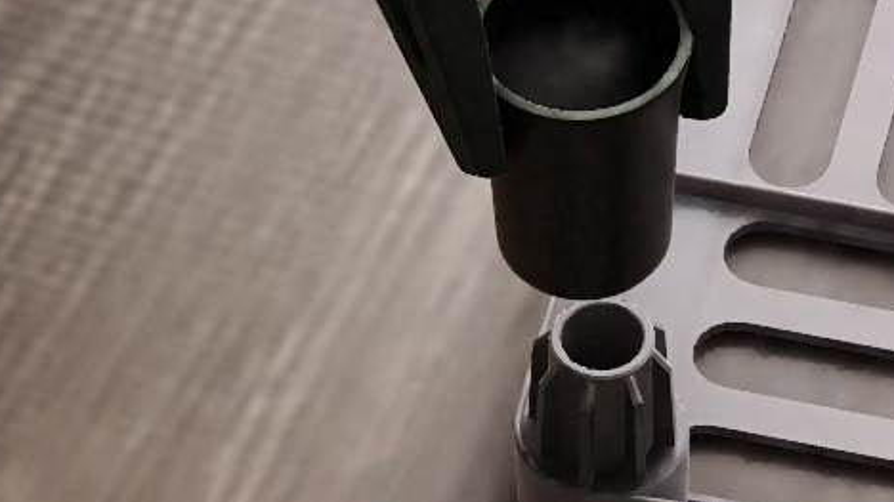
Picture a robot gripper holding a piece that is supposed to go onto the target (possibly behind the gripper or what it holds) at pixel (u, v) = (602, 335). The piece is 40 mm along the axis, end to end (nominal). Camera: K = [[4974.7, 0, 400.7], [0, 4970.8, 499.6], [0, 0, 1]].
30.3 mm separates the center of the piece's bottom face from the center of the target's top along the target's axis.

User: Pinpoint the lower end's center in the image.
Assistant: (584, 236)
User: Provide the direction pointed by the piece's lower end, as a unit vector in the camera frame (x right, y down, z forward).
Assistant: [0.04, 0.58, 0.81]
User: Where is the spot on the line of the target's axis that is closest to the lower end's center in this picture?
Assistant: (602, 190)
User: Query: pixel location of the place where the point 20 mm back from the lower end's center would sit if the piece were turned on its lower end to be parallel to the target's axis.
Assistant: (583, 135)
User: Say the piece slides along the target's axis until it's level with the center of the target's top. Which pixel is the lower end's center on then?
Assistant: (585, 381)
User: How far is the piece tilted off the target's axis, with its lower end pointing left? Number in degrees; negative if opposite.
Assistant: -1
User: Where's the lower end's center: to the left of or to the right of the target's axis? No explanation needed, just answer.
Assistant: left
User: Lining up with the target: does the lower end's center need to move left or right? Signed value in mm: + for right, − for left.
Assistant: 2
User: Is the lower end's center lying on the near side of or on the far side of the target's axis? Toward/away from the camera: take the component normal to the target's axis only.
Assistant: near side
